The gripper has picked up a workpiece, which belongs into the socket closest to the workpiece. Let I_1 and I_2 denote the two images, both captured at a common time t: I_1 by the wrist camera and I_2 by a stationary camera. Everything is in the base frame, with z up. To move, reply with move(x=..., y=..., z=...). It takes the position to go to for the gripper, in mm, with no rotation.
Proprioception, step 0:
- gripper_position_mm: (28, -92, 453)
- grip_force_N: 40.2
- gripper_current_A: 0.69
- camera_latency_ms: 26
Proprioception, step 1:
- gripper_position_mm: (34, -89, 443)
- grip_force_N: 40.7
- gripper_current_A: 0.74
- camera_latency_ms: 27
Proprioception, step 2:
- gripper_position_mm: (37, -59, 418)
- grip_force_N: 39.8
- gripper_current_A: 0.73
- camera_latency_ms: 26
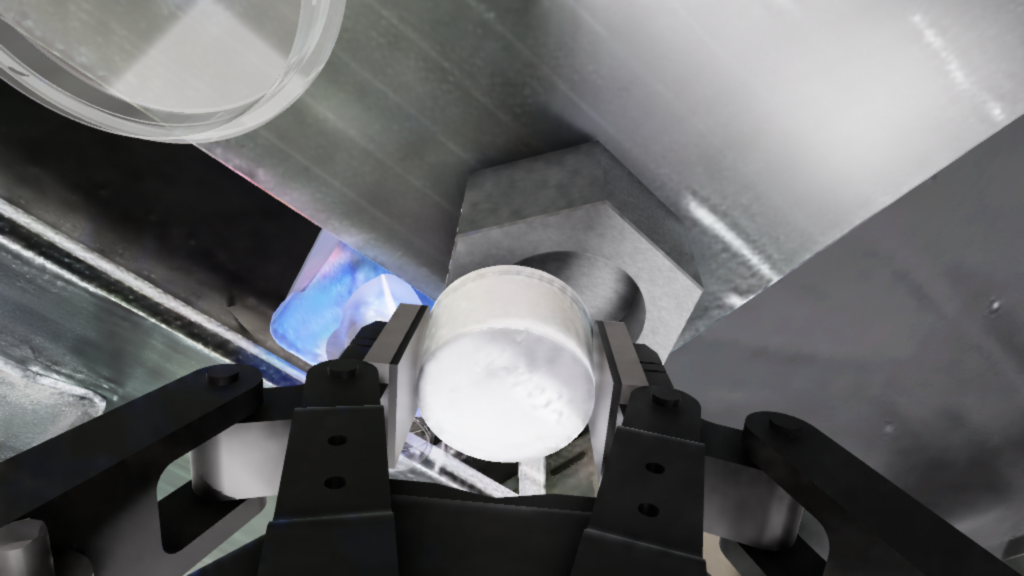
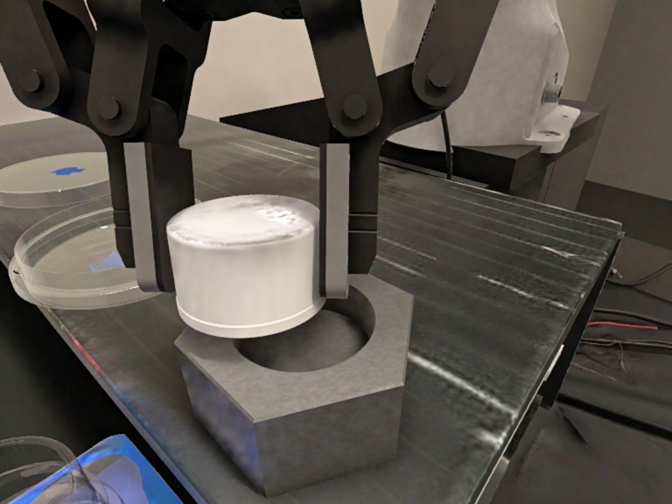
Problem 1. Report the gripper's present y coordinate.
-59 mm
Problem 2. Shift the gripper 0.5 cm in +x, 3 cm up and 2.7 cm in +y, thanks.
move(x=42, y=-32, z=448)
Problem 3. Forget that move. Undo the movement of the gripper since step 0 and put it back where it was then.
move(x=28, y=-92, z=453)
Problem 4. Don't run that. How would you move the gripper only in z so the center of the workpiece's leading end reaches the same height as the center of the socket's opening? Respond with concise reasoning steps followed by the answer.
Now at (37, -59, 418)
Move by (0, 0, -8)
x: 37 + 0 = 37
y: -59 + 0 = -59
z: 418 - 8 = 410
Answer: move(x=37, y=-59, z=410)
